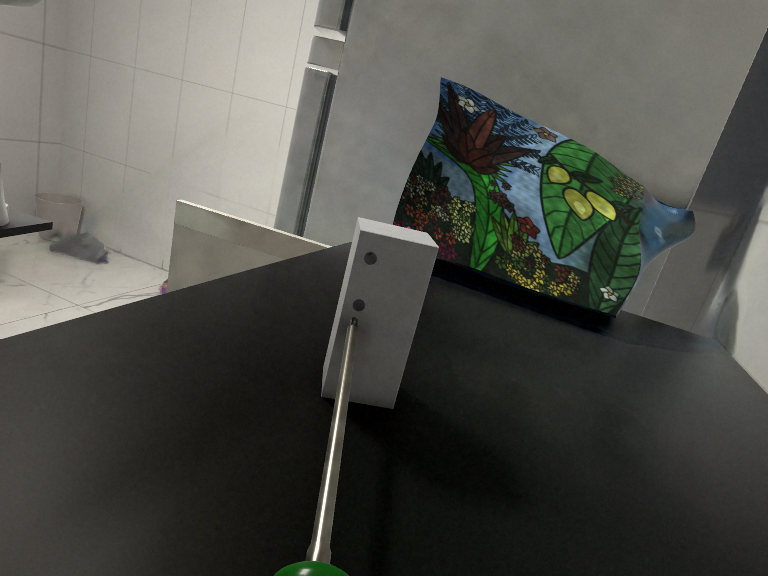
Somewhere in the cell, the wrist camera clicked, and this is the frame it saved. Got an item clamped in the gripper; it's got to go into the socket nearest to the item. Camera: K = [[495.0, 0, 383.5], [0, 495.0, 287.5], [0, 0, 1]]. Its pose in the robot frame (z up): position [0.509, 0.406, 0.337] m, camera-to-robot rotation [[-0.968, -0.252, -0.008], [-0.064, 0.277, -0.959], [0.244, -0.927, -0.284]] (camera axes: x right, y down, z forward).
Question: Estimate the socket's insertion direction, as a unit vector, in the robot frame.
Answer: [0.15, -0.99, 0.00]
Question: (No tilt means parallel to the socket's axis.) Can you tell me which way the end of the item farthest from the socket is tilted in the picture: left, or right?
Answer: Left
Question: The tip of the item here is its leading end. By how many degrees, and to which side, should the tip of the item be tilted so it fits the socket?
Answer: 6.3° to the left
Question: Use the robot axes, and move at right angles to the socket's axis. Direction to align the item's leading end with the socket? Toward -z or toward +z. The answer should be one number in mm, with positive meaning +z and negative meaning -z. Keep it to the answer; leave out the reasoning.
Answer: 6.8
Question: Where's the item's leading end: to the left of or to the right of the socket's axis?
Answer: Left
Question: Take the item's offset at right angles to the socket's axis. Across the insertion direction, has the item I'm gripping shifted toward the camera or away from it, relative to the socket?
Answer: It has shifted away from the camera.
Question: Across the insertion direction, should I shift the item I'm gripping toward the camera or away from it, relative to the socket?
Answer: I should shift it toward the camera.
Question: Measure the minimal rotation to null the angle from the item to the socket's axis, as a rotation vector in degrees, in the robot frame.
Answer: [7, 1, 4]
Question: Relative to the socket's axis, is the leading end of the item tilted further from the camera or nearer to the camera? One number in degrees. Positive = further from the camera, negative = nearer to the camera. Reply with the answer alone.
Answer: -5.6
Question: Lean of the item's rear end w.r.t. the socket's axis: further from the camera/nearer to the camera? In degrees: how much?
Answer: 5.6 degrees further
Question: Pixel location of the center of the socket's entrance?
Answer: (358, 305)
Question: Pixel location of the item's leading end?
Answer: (354, 317)
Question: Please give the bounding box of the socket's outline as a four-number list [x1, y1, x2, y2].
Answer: [352, 299, 365, 311]
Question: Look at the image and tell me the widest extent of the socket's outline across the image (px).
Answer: 13
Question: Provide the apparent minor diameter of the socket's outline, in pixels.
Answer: 12
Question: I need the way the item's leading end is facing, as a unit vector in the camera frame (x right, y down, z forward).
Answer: [0.02, -0.41, 0.91]
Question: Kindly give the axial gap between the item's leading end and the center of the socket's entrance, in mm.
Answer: 2.2
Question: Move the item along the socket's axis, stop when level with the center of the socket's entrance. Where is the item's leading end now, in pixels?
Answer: (354, 316)
